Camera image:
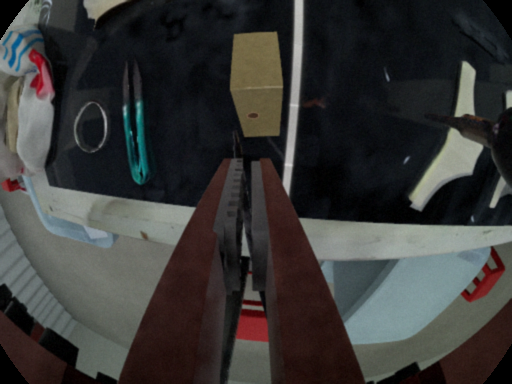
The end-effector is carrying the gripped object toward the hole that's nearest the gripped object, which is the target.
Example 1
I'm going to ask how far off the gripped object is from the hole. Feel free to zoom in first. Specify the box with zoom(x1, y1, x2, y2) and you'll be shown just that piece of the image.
zoom(170, 90, 270, 190)
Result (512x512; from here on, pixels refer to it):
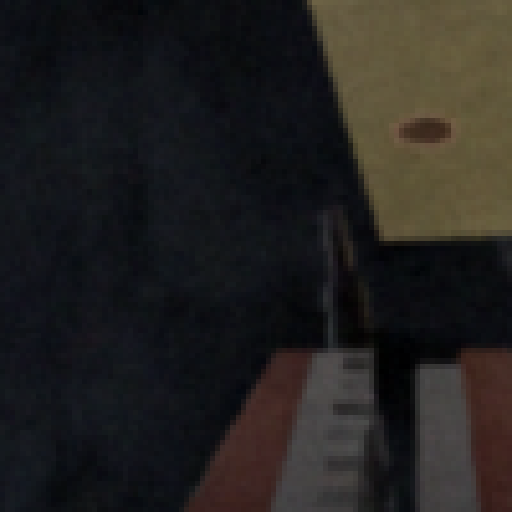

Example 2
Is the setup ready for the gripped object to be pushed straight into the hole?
No. Tilt the gripped object's tail end 9° to the left and 19° further from the camera, pivoting on its leading end. Move the gripped object 8.7 mm to the right and 6.5 mm nearer to the camera. Then guide it straight in.
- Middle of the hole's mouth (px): (425, 131)
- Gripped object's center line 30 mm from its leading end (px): (378, 479)
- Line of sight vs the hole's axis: 60°
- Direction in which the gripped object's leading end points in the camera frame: [-0.18, -0.87, 0.46]
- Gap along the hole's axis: 5.4 mm
